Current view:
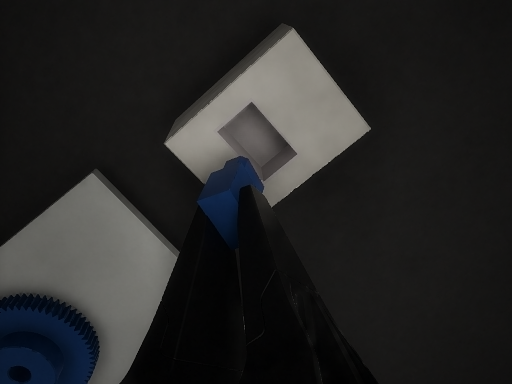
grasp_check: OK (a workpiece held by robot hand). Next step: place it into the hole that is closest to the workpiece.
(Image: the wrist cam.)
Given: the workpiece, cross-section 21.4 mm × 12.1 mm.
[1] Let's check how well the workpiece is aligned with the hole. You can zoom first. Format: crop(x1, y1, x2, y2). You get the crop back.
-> crop(150, 100, 380, 330)
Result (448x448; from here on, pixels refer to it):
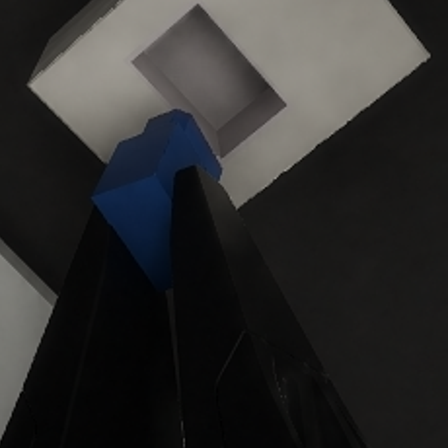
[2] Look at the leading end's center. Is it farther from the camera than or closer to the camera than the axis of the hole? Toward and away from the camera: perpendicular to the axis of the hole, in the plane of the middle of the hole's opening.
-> Farther
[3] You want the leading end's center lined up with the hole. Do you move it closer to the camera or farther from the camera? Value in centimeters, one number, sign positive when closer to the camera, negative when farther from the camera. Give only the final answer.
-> 1.07
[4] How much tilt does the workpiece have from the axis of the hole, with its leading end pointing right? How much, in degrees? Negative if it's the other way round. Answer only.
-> 14.2
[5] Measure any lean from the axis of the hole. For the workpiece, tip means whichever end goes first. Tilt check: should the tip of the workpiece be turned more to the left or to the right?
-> left
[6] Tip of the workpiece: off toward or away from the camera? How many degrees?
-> Toward, 10.4°
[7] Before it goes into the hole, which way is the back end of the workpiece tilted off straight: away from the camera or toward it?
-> The back end is tilted 10.4° away from the camera.
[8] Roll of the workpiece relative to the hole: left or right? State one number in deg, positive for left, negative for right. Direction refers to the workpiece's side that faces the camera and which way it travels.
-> -13.8
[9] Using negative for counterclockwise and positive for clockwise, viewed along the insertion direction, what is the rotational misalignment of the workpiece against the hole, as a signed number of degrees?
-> +13.8°
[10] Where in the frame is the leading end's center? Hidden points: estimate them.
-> (188, 148)
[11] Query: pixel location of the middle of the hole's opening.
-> (210, 84)
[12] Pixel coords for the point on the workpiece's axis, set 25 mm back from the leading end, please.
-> (157, 230)
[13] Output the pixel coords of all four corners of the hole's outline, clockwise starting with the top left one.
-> (130, 61), (198, 2), (287, 105), (221, 159)
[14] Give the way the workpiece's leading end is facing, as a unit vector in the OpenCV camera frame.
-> [0.18, -0.56, 0.81]
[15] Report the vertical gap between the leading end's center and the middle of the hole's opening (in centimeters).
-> 0.41 cm
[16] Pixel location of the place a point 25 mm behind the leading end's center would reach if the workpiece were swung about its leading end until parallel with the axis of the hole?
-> (192, 205)
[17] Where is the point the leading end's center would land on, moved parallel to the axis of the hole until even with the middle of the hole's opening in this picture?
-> (188, 140)
